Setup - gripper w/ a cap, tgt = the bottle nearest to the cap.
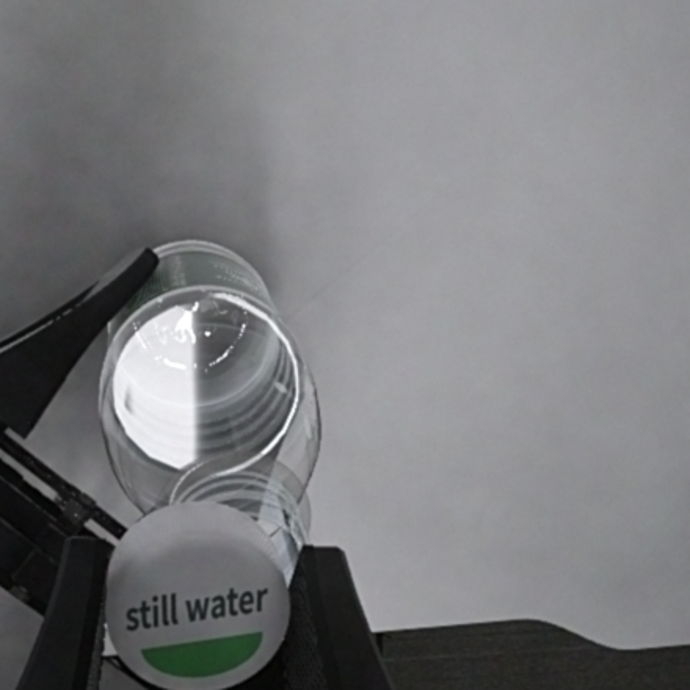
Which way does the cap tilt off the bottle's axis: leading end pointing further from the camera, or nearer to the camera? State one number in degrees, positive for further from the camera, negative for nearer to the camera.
5
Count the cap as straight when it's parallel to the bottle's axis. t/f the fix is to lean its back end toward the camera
false
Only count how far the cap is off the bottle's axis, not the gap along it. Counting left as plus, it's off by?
8.6 mm
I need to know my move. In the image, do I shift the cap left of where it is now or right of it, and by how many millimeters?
Right of it, 8.6 mm
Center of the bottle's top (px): (242, 571)
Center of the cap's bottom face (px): (195, 580)
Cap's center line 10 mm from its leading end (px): (198, 611)
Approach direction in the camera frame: [-0.09, -0.40, 0.91]
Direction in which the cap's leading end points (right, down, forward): [-0.08, -0.32, 0.94]
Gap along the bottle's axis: 2.0 mm
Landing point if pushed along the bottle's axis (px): (194, 574)
